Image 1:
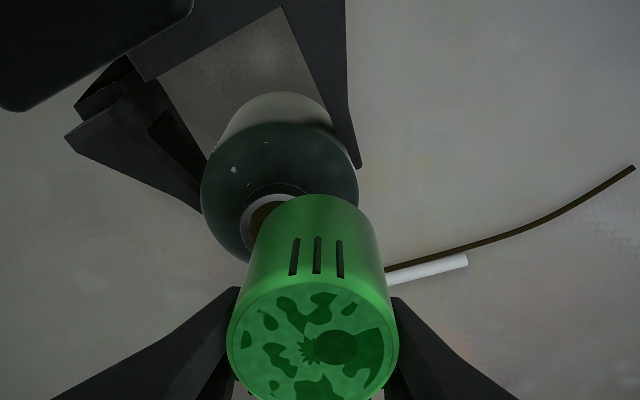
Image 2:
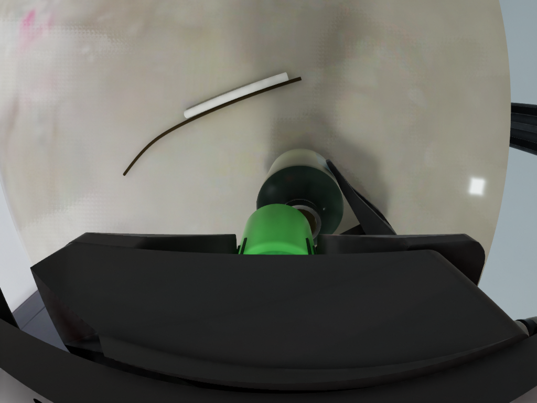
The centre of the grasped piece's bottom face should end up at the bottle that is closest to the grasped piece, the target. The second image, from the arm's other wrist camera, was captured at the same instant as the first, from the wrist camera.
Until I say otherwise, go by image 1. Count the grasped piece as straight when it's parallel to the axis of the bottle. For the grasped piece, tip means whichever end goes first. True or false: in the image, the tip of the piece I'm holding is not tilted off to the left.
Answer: True
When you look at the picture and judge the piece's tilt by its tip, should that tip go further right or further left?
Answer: The tip should go further left.
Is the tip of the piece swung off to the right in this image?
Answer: Yes.
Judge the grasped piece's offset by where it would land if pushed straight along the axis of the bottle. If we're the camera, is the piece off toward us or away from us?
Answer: away from us
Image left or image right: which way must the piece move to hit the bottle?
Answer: Image left
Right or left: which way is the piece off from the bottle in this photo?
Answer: It's off to the right.
